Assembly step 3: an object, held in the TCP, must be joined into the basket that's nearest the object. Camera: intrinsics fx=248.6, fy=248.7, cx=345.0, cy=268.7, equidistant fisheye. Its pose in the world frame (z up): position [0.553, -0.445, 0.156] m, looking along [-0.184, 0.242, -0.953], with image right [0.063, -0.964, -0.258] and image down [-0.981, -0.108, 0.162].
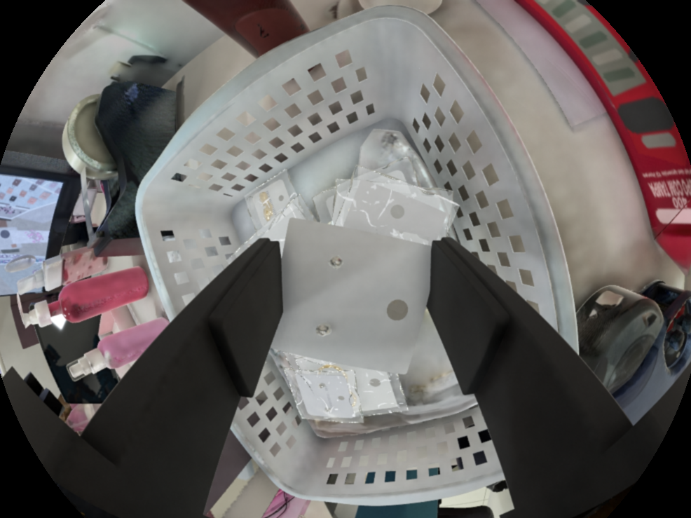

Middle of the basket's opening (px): (324, 335)
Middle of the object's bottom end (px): (351, 300)
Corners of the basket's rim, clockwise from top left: (140, 198), (399, 12), (555, 448), (291, 491)
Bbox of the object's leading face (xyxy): [269, 217, 438, 373]
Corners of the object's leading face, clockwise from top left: (290, 217), (438, 247), (406, 373), (269, 346)
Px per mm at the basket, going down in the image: 2.3
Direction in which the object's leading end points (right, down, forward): [0.03, -0.08, 1.00]
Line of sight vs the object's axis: 12°
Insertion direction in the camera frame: [0.26, -0.16, 0.95]
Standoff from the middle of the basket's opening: 12 mm
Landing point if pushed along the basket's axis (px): (358, 291)
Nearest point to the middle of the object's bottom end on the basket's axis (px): (313, 349)
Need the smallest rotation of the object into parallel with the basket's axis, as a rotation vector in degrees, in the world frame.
[-13, -6, 0]
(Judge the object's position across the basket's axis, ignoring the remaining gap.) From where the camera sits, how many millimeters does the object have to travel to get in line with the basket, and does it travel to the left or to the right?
13 mm, to the left
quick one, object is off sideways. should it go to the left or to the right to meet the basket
to the left
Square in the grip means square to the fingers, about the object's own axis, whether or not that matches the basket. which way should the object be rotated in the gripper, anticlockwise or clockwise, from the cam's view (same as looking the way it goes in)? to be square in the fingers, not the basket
anticlockwise
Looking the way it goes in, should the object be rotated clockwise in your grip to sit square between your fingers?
No
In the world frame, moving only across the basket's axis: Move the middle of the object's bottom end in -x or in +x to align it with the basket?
-x
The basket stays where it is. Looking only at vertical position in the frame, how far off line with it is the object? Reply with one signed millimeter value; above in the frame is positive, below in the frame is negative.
+19 mm
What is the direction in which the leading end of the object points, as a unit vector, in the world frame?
[-0.10, 0.22, -0.97]
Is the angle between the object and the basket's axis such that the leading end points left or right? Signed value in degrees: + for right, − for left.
-13
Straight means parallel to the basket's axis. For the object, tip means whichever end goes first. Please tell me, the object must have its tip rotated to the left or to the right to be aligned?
To the right.
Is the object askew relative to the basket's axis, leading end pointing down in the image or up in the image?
Down
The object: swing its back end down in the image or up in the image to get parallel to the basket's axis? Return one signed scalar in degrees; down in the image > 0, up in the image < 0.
5
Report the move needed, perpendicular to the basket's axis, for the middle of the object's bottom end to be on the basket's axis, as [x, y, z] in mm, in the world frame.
[-20.1, 12.2, 0.0]
